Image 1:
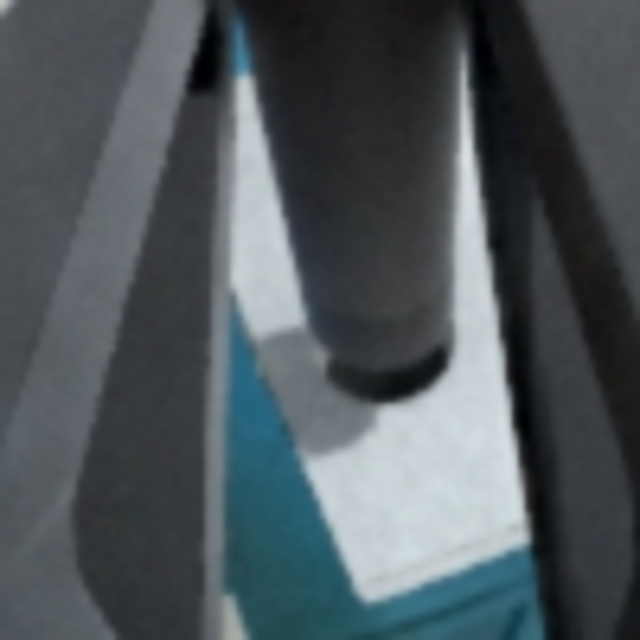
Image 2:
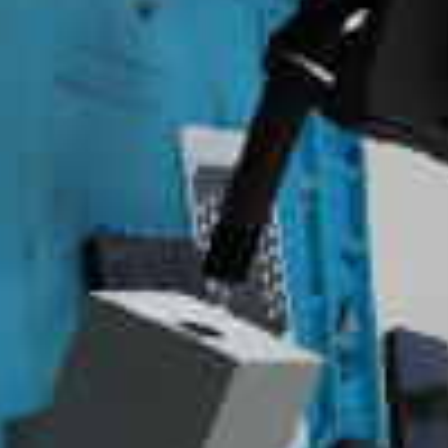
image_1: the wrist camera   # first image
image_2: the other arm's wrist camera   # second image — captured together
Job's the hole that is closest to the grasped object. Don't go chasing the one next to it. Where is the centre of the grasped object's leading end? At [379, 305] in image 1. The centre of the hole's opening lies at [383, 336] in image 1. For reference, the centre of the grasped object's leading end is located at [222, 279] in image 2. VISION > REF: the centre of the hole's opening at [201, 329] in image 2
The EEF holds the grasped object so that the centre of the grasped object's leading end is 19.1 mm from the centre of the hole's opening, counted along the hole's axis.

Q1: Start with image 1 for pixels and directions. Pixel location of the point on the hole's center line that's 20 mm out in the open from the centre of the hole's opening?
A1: [378, 300]

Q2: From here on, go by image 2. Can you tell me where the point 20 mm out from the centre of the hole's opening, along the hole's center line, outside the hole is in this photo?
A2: [222, 277]

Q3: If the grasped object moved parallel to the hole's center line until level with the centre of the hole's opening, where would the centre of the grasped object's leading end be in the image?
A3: [201, 329]

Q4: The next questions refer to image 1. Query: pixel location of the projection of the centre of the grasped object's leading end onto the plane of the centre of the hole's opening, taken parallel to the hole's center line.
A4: [383, 339]

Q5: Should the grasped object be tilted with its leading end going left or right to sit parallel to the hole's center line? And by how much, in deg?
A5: 0°

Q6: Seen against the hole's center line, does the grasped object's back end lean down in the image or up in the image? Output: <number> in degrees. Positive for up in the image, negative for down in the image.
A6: 7

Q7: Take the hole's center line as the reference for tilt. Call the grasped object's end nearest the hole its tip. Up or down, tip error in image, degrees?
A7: Down 7°

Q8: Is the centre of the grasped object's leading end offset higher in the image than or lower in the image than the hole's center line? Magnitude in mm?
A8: 0 mm

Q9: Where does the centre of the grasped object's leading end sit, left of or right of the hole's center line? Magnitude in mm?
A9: 0 mm

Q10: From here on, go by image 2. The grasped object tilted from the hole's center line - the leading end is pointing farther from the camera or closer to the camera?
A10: Closer

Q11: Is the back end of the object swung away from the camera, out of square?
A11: Yes
